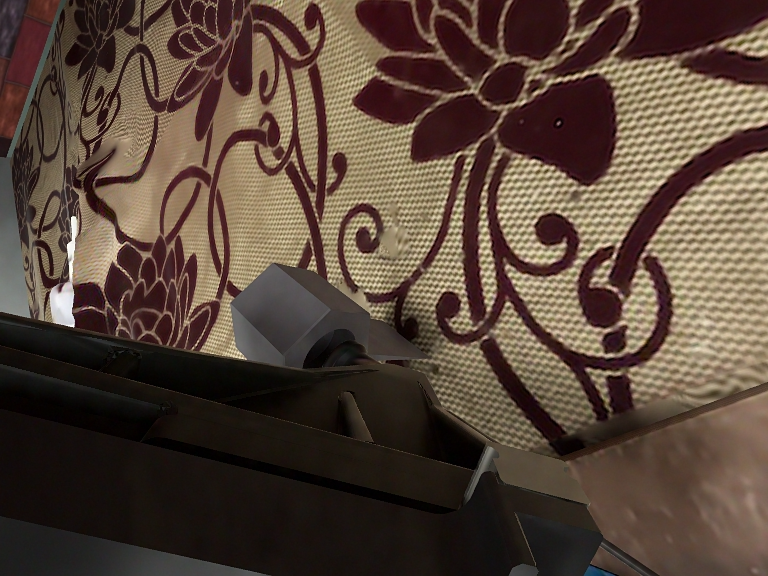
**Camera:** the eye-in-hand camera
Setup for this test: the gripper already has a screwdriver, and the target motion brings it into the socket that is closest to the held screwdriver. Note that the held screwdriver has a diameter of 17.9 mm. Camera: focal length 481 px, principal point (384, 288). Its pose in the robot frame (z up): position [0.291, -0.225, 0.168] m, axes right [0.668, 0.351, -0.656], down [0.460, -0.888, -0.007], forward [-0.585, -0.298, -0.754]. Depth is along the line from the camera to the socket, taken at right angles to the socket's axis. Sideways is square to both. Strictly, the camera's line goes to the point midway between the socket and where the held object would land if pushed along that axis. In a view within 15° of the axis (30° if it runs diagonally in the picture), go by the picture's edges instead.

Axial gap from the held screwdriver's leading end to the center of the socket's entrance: 4.7 mm
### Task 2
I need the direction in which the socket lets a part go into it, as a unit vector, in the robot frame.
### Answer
[-1.00, 0.00, 0.00]
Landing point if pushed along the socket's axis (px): (330, 355)
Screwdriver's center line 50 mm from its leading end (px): (472, 453)
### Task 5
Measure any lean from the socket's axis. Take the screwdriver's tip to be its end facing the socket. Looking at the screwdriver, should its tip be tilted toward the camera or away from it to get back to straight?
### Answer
away
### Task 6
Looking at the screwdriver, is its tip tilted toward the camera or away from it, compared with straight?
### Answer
toward
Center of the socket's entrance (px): (329, 357)
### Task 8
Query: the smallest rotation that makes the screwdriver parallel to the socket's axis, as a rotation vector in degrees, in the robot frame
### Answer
[0, -7, -4]
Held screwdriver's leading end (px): (339, 363)
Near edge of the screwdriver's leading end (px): (328, 353)
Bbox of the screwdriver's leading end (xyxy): [319, 338, 358, 387]
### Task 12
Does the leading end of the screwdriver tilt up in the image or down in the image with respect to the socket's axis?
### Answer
Down
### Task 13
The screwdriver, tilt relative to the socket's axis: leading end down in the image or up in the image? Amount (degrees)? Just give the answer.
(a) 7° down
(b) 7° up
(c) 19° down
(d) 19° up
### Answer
a
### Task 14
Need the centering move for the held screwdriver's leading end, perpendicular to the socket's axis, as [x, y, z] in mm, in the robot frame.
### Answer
[0.0, -0.5, 0.1]
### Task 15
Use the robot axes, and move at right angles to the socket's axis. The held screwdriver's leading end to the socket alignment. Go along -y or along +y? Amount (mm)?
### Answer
-y, 0.5 mm
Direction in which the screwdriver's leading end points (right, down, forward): [-0.76, -0.40, 0.51]
